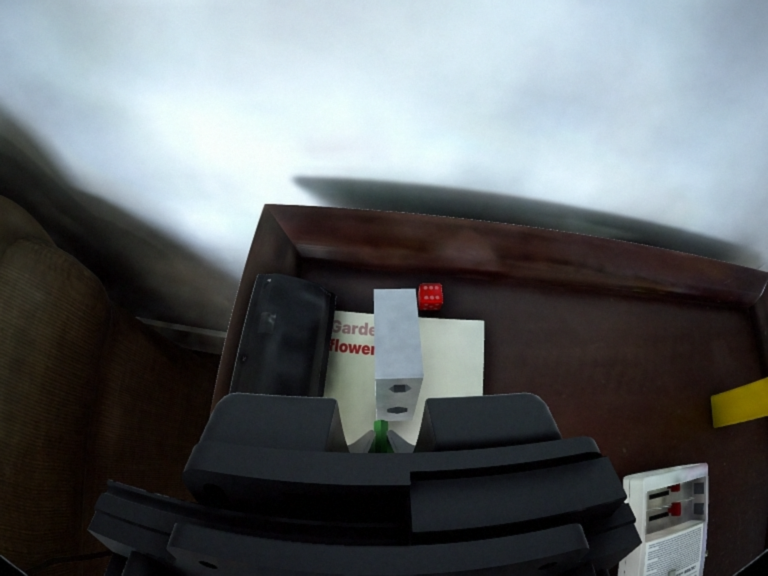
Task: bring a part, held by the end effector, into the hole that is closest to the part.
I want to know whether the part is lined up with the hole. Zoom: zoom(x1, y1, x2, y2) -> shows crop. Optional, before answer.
zoom(330, 380, 440, 490)
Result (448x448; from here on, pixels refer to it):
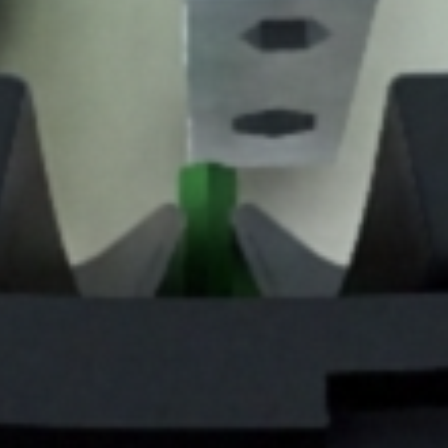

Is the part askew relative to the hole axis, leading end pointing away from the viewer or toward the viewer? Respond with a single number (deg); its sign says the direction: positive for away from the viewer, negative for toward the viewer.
13

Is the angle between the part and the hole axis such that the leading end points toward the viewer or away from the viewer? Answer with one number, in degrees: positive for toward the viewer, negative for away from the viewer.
-13

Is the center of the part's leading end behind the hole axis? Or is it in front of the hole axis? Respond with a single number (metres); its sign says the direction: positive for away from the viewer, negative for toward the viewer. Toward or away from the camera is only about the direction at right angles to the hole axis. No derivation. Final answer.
-0.0007

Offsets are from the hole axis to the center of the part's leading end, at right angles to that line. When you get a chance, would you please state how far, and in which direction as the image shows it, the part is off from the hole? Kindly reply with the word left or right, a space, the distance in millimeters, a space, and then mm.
left 8.2 mm

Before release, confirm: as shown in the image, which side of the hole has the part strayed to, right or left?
Left

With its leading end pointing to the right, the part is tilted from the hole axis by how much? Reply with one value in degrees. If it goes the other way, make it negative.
1

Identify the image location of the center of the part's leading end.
(207, 175)

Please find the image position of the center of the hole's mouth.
(275, 123)

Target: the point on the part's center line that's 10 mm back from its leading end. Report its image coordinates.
(207, 249)

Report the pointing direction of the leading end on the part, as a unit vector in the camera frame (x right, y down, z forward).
[-0.01, -0.62, 0.78]

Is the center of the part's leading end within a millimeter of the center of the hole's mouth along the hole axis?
no

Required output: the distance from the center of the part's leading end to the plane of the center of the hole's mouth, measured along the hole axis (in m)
0.0066 m

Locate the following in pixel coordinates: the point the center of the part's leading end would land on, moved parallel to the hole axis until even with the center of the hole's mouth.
(206, 123)
